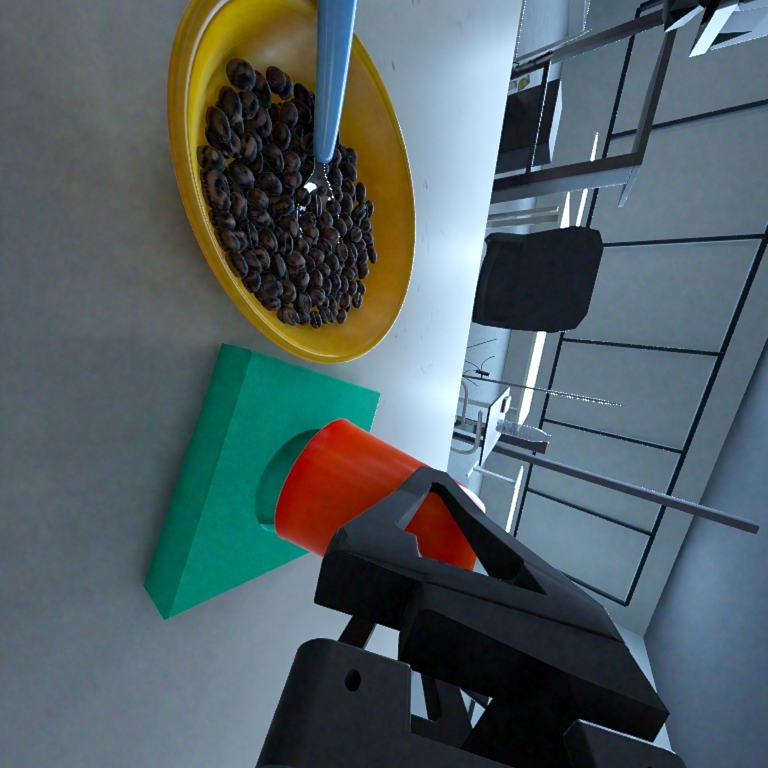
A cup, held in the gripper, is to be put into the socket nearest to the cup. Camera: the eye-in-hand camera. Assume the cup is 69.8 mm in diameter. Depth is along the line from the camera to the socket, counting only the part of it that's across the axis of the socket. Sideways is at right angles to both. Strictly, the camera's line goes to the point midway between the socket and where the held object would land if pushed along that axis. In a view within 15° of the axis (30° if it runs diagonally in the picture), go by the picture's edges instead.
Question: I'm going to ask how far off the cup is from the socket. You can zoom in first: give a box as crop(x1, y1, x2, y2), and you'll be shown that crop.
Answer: crop(190, 220, 650, 680)
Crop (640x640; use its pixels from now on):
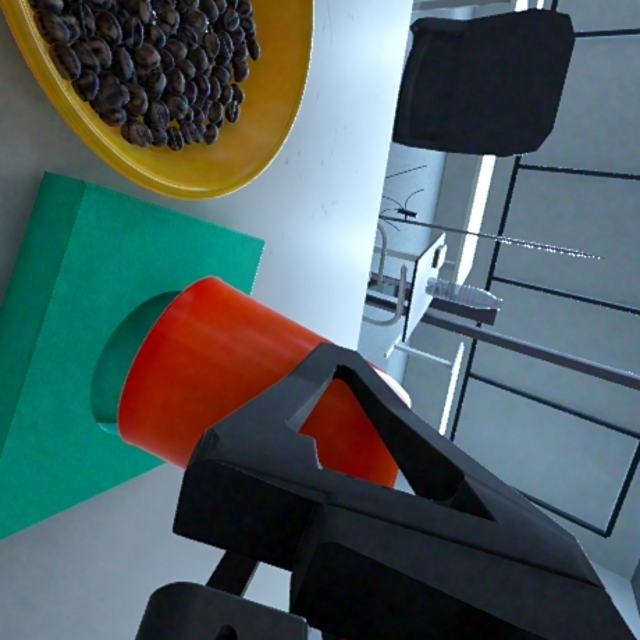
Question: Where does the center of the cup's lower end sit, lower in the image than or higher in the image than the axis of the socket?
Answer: Higher
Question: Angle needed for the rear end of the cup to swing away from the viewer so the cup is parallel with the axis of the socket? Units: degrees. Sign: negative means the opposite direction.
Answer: -15
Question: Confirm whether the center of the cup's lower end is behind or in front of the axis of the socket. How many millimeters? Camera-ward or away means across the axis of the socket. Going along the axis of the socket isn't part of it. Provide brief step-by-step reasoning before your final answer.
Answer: Leading end at (179, 354), socket at (158, 360)
Gap along the axis ≈ 26.9 mm
Pushed straight in, it lands at (138, 332)
Its miss has a component of 32.0 px toward the viewer
Scale that way ≈ 1.42 px/mm
Offset = 32.0 / 1.42 = 22.5 mm
Answer: In front, 22.5 mm
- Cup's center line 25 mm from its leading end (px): (231, 382)
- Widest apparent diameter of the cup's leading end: 187 px
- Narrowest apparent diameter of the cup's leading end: 66 px
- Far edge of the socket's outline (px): (193, 379)
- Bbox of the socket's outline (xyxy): [89, 290, 207, 435]
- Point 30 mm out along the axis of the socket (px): (203, 386)
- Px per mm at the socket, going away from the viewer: 1.3
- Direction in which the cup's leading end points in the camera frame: [-0.89, -0.33, 0.30]
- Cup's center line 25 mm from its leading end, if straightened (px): (226, 379)
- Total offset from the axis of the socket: 23.5 mm
